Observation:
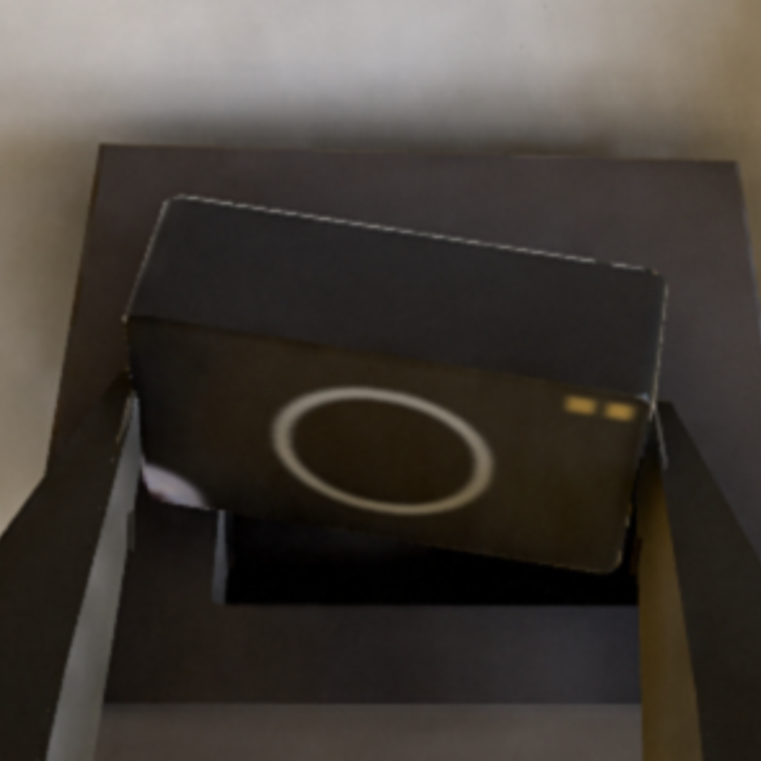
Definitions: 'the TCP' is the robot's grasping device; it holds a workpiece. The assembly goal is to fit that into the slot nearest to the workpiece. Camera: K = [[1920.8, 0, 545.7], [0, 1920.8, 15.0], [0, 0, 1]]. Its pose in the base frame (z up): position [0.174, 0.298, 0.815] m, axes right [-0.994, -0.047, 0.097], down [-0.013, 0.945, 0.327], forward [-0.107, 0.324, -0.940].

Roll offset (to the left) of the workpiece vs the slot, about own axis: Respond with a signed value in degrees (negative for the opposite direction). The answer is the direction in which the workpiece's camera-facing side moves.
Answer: 10

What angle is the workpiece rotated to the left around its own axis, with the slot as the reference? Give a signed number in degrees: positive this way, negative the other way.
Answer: 10

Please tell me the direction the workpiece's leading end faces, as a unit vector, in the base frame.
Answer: [0.00, 0.90, -0.44]

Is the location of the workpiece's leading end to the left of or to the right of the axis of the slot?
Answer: Left

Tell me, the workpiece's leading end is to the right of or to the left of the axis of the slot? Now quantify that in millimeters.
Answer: Left, 4.9 mm

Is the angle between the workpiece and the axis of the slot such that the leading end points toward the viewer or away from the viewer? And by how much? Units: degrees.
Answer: Away, 1°

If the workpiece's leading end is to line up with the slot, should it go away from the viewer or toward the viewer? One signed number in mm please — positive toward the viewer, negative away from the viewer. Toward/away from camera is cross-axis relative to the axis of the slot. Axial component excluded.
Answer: 0.3

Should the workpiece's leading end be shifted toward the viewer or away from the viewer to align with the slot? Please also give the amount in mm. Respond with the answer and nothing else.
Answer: Toward, 0.3 mm

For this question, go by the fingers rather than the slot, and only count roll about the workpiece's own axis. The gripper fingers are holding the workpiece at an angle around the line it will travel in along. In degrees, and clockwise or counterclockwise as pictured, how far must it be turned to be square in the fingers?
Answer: 8 degrees, counterclockwise

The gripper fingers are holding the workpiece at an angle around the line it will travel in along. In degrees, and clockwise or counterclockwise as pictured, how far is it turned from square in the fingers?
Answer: 8 degrees, clockwise

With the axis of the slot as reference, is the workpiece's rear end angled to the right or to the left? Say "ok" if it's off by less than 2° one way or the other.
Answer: ok

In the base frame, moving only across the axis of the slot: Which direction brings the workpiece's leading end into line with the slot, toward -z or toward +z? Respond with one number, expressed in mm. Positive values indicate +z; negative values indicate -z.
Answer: 0.7

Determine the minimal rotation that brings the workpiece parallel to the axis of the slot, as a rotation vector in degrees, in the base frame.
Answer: [1, 0, 0]

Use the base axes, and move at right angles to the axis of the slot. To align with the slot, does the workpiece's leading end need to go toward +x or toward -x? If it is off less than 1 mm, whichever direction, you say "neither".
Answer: -x
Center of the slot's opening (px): (450, 538)
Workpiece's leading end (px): (392, 477)
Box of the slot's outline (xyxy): [211, 472, 686, 606]
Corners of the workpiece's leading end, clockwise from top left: (181, 381), (631, 453), (616, 579), (142, 501)
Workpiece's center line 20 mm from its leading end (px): (400, 323)
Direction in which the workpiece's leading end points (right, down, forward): [-0.08, 0.70, 0.71]
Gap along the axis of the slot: 7.7 mm
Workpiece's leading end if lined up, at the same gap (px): (456, 485)
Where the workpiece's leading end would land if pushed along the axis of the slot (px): (389, 530)
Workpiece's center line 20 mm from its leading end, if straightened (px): (401, 318)
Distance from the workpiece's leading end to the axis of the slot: 4.9 mm
